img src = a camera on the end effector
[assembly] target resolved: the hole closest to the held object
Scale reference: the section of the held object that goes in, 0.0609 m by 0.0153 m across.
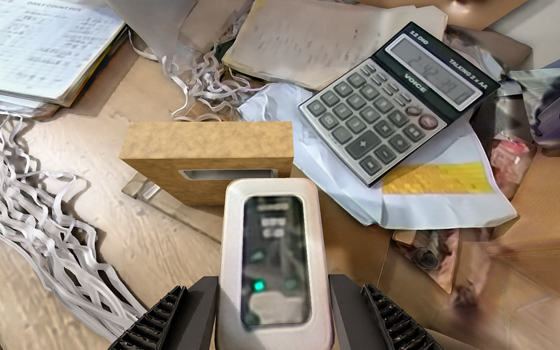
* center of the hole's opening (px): [230, 174]
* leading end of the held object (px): [271, 180]
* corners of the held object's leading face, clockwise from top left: [233, 177], [309, 176], [305, 183], [237, 184]
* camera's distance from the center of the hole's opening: 15.2 cm
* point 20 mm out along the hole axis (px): [228, 201]
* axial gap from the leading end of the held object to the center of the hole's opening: 6.2 mm
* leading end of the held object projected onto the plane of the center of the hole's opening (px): [271, 172]
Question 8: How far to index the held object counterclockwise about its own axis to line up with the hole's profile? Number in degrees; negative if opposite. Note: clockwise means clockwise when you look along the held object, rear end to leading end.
0
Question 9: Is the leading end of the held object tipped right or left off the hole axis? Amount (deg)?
0°
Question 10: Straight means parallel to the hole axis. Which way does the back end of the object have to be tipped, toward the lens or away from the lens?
Toward the lens
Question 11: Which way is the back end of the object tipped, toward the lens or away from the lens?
Away from the lens
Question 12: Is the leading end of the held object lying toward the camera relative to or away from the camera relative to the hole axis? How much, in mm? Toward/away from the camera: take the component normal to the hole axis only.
toward, 6.4 mm
